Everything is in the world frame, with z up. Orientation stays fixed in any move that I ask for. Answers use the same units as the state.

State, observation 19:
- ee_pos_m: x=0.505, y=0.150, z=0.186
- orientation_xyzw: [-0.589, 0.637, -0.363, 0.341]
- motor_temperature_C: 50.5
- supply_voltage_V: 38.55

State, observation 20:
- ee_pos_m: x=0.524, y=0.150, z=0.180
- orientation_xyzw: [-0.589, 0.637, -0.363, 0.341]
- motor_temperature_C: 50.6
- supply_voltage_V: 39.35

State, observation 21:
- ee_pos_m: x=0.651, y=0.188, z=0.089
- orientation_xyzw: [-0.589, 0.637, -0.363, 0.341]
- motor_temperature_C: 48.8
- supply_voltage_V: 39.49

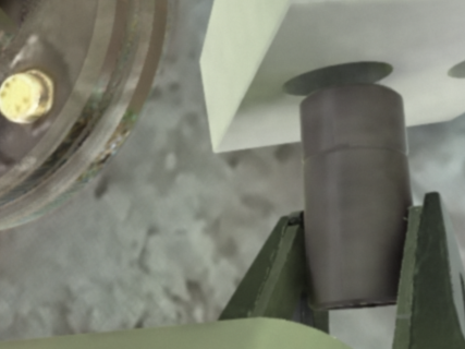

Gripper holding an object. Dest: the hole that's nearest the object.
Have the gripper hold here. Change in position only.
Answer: x=0.000, y=0.000, z=0.000

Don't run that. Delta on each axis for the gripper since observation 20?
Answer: x=0.127, y=0.038, z=-0.091

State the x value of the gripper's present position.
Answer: 0.651 m
